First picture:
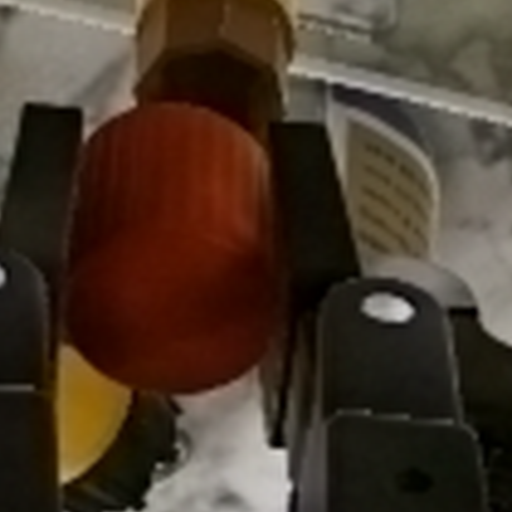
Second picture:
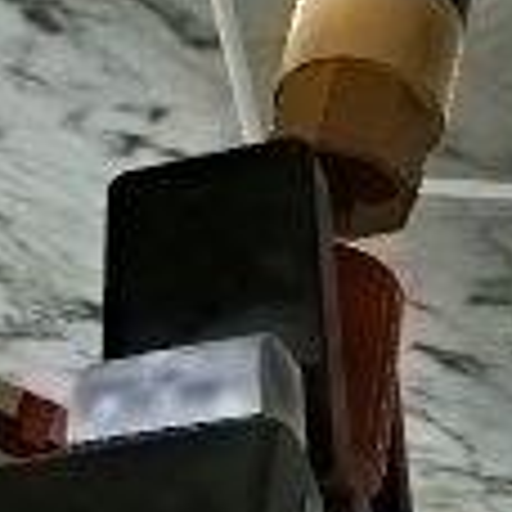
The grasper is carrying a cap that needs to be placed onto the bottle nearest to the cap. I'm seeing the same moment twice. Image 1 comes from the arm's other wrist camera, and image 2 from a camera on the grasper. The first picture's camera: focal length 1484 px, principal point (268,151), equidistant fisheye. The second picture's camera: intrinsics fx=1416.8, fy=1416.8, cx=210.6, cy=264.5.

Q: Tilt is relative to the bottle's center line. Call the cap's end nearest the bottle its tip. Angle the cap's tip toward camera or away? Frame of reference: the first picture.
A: toward

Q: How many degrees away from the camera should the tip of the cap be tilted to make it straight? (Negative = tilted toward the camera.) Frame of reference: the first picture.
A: -8°

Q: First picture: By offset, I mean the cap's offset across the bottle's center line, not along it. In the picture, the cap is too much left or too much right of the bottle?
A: Too much left

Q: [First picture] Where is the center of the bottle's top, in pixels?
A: (210,101)

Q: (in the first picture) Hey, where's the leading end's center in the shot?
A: (173,190)

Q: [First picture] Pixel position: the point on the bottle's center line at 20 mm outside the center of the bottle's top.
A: (203,212)

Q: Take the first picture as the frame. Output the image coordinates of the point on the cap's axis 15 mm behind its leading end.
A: (170,268)

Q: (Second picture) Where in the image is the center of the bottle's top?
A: (335,193)

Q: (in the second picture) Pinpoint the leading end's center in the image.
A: (295,298)

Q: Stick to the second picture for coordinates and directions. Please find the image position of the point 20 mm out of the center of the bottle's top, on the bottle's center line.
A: (302,345)

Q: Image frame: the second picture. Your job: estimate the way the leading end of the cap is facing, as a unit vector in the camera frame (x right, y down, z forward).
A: [0.08, -0.83, 0.55]

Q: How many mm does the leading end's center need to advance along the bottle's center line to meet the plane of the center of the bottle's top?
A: 16.3 mm

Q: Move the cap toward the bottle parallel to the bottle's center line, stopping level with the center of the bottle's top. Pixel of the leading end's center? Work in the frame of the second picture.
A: (323,175)

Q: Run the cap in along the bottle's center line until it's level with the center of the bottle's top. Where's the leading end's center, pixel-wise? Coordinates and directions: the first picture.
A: (181,102)
